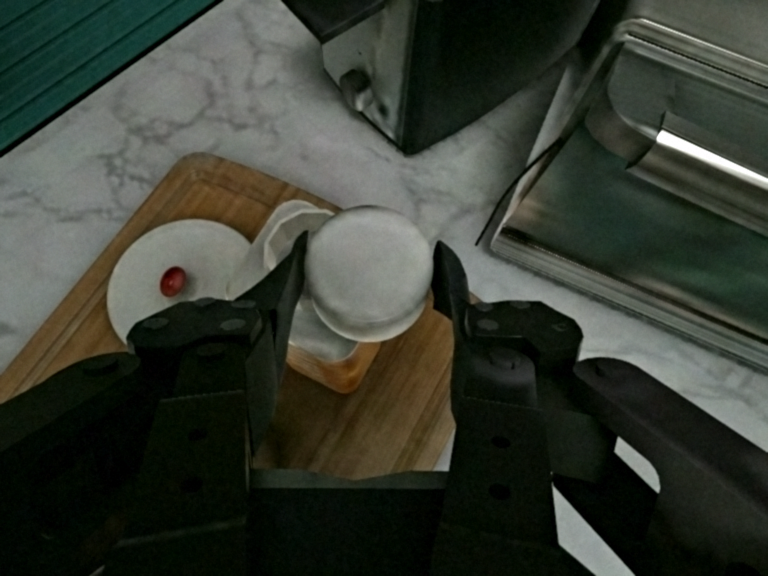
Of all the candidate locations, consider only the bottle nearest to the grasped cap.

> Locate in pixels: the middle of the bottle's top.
(312, 253)
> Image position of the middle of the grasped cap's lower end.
(369, 284)
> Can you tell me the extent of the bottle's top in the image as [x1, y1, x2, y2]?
[263, 209, 361, 299]
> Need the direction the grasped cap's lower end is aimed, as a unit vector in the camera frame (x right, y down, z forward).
[-0.03, 0.31, 0.95]
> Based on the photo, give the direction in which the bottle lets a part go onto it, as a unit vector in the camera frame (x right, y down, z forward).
[-0.04, 0.31, 0.95]
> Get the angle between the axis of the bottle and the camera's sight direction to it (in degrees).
23°
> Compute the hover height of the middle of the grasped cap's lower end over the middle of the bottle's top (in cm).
0.4 cm
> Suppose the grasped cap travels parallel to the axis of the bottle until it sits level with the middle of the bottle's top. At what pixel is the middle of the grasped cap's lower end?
(369, 287)
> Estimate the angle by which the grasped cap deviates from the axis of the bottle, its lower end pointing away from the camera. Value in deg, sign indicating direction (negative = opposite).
0
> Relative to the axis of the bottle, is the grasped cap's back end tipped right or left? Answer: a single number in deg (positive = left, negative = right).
1
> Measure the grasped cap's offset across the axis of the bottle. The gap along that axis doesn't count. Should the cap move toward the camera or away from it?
away
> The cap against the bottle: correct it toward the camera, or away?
away
